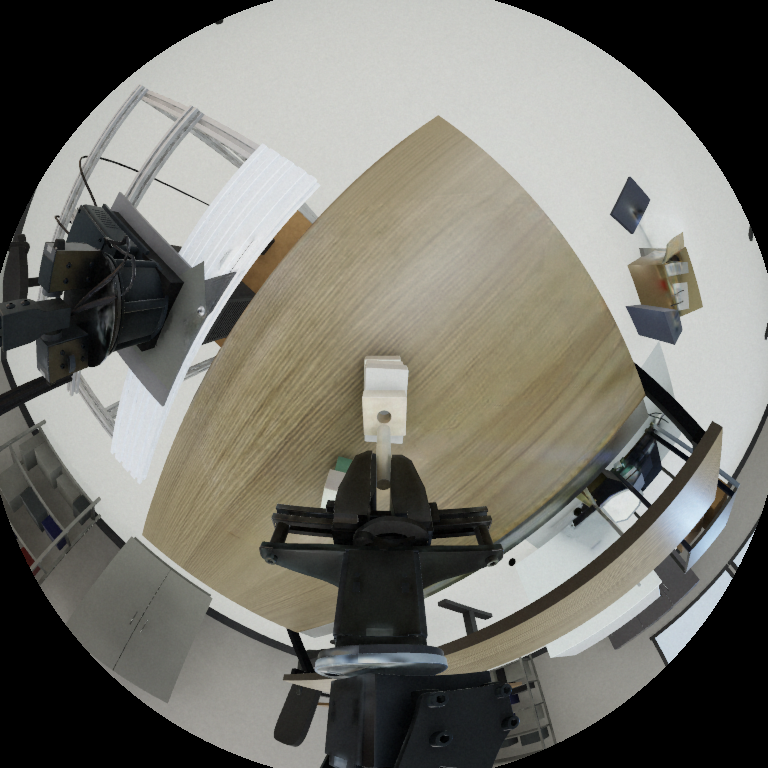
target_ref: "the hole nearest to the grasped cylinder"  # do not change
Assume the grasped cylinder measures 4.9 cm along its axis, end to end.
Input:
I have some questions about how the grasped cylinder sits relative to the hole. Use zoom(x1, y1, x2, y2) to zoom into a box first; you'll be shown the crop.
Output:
zoom(330, 390, 430, 490)
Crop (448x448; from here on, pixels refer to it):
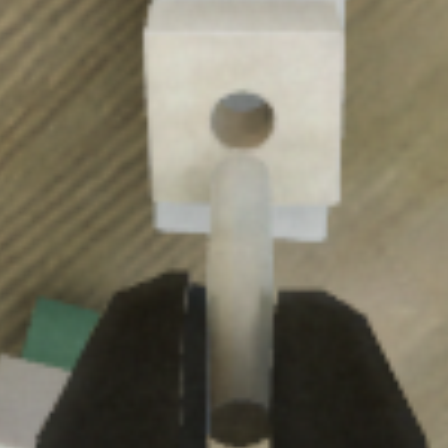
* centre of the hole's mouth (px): (242, 121)
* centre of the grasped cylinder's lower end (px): (241, 177)
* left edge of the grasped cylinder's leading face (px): (211, 177)
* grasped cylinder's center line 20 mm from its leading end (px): (240, 265)
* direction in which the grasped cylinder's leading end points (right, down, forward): [0.00, -0.46, 0.89]
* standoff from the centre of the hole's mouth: 9 mm
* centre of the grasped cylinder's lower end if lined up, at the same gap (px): (242, 147)
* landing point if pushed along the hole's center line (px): (241, 150)
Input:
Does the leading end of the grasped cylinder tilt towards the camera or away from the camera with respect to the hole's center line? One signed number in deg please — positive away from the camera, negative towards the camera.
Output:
-10
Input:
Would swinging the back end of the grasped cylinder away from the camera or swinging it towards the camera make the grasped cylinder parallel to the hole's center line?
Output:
towards
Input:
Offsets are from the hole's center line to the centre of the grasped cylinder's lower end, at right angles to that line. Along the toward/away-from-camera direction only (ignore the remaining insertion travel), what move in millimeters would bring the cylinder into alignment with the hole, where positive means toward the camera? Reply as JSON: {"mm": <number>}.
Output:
{"mm": 5}
